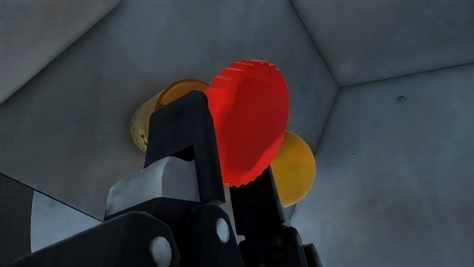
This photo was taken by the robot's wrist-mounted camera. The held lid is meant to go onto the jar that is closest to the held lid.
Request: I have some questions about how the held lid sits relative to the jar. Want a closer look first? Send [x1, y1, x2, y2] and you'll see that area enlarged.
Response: [120, 20, 330, 230]
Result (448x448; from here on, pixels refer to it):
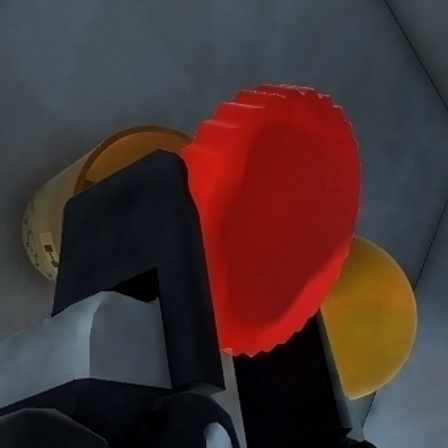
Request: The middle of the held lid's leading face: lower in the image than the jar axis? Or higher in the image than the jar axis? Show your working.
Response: Leading end at [259, 219], jar at [164, 219]
Gap along the axis ≈ 32.5 mm
Pushed straight on, it lands at [171, 229]
Its miss has a component of 10.9 px toward the bottom of the picture
Scale that way ≈ 4.15 px/mm
Offset = 10.9 / 4.15 = 2.6 mm
Answer: lower
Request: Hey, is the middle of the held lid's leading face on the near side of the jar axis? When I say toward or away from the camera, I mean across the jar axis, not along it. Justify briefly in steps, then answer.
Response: Leading end at [259, 219], jar at [164, 219]
Gap along the axis ≈ 32.5 mm
Pushed straight on, it lands at [171, 229]
Its miss has a component of 5.5 px to the far side
Scale that way ≈ 3.59 px/mm
Offset = 5.5 / 3.59 = 1.5 mm
Answer: no
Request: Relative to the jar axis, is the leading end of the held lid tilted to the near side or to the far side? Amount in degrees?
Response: near side, 8°
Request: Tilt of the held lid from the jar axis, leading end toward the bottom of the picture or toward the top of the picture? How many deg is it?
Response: up, 19°
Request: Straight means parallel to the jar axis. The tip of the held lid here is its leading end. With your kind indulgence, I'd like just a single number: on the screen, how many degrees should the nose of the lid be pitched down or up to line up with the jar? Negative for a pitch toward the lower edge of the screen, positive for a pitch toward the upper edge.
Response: -19°
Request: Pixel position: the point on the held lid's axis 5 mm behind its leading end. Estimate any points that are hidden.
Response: [279, 226]
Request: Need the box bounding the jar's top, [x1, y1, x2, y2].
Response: [72, 125, 237, 312]
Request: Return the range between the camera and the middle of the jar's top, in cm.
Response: 12.2 cm
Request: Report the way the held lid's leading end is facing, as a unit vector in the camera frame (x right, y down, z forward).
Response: [-0.74, -0.27, 0.62]
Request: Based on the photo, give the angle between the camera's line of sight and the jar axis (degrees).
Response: 31°
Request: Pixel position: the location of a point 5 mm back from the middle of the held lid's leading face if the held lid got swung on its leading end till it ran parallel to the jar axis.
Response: [276, 217]
